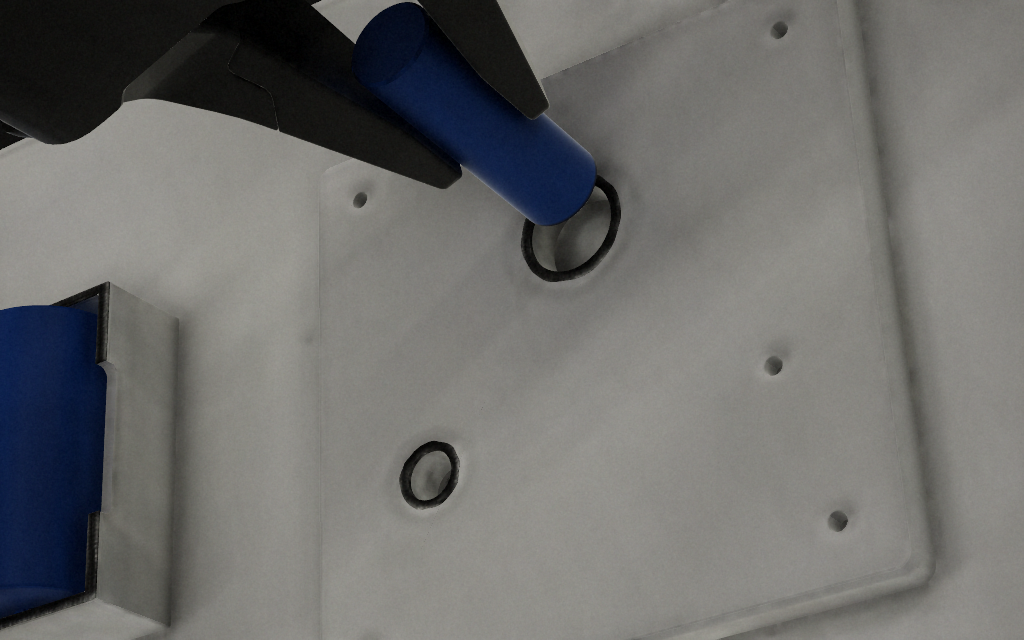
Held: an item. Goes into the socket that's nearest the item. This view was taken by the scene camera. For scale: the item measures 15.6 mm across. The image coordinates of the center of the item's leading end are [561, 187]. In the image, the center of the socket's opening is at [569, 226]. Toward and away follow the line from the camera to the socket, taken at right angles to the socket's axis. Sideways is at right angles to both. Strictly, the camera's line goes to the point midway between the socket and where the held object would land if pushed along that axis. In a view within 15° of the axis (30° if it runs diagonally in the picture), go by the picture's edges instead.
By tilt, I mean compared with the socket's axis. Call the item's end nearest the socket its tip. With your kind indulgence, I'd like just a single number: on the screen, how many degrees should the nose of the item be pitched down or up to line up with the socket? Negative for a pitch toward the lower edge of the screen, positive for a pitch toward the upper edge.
+2.7°

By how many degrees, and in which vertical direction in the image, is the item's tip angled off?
2.7° down

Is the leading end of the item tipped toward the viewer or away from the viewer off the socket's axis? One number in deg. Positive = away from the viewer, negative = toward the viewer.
-3.7

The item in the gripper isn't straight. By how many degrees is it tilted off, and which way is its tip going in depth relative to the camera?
3.7°, tip toward the camera

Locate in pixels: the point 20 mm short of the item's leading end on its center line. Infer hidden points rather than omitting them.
[494, 131]

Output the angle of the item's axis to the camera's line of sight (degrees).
46.9

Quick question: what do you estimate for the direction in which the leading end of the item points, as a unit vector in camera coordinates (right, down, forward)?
[0.57, 0.43, 0.70]

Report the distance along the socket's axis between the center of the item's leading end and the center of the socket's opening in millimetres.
4.9 mm

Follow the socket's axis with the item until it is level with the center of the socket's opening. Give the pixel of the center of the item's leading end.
[576, 199]

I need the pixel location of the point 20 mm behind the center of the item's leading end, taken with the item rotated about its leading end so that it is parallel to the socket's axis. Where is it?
[495, 139]
